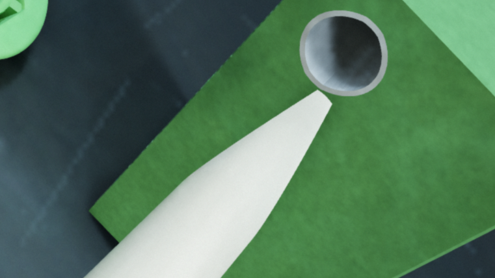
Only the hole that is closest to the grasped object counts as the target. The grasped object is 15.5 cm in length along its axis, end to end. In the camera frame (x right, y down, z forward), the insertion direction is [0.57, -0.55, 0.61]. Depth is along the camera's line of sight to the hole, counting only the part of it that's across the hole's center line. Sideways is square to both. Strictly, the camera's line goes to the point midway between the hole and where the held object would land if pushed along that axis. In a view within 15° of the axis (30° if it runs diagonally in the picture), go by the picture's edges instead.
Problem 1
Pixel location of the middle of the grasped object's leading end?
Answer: [300, 119]
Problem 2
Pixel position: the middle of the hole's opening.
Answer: [342, 54]
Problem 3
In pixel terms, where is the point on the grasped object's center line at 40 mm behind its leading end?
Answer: [177, 253]
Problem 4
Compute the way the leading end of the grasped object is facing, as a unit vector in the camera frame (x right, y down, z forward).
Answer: [0.53, -0.50, 0.68]
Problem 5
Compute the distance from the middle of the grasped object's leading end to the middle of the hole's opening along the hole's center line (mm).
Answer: 13.3 mm
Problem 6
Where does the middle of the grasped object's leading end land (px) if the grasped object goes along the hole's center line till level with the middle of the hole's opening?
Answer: [335, 82]
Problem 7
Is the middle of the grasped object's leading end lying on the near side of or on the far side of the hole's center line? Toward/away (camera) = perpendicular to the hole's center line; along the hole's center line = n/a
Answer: Far side
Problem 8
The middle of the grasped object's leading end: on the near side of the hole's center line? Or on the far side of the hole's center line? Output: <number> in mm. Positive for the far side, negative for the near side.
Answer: 5.0
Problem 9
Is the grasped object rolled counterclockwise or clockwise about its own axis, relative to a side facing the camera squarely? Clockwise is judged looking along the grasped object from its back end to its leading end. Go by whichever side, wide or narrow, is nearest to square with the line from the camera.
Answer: Clockwise
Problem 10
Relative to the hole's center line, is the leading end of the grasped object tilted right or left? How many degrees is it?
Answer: 0°
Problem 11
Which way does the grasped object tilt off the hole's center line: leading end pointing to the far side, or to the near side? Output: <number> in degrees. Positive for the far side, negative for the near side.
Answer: 6
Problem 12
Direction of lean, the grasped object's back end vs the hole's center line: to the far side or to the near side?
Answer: Near side
